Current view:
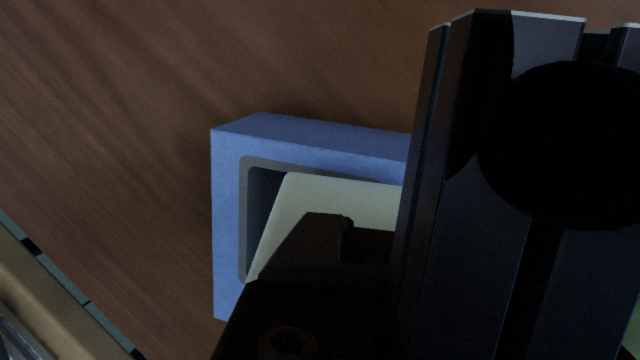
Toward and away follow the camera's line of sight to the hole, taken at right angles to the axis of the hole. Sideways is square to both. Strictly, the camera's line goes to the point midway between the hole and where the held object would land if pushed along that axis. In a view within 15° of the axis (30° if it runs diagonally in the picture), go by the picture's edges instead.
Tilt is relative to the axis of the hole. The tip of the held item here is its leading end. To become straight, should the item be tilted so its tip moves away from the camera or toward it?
It should be tilted so its tip moves toward the camera.

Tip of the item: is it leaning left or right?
Left.

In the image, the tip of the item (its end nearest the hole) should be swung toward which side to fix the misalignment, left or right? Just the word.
right

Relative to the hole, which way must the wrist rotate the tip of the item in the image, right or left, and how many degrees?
Right, 10 degrees

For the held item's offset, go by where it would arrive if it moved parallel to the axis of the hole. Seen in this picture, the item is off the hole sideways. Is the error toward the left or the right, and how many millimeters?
Toward the right, 9 mm

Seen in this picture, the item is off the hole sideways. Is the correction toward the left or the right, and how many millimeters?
Toward the left, 9 mm

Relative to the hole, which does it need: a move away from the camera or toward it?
away

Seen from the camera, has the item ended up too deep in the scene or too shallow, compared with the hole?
Too shallow
